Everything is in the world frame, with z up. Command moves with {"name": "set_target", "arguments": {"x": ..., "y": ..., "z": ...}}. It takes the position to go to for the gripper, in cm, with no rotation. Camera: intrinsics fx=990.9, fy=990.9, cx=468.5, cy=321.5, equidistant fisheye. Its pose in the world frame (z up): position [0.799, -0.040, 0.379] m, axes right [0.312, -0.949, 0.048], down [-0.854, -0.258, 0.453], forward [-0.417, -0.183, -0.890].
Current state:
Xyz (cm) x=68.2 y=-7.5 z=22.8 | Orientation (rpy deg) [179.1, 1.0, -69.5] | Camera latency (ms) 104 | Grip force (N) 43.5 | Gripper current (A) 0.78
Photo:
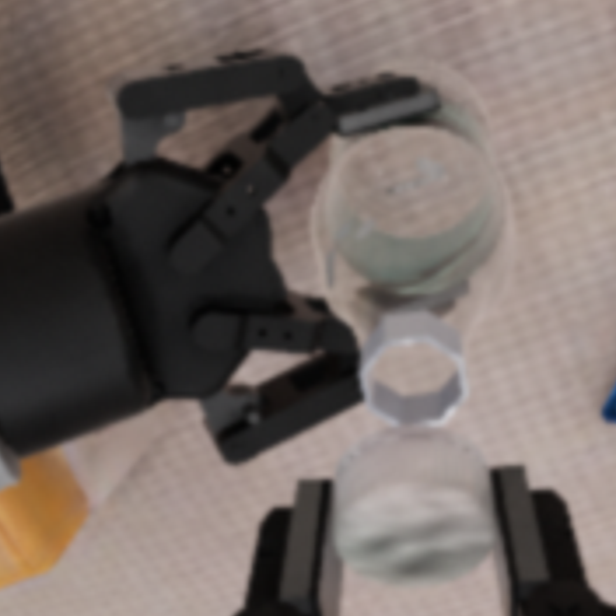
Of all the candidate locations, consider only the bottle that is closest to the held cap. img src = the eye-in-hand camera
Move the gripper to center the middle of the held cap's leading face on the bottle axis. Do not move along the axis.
{"name": "set_target", "arguments": {"x": 68.3, "y": -7.5, "z": 22.8}}
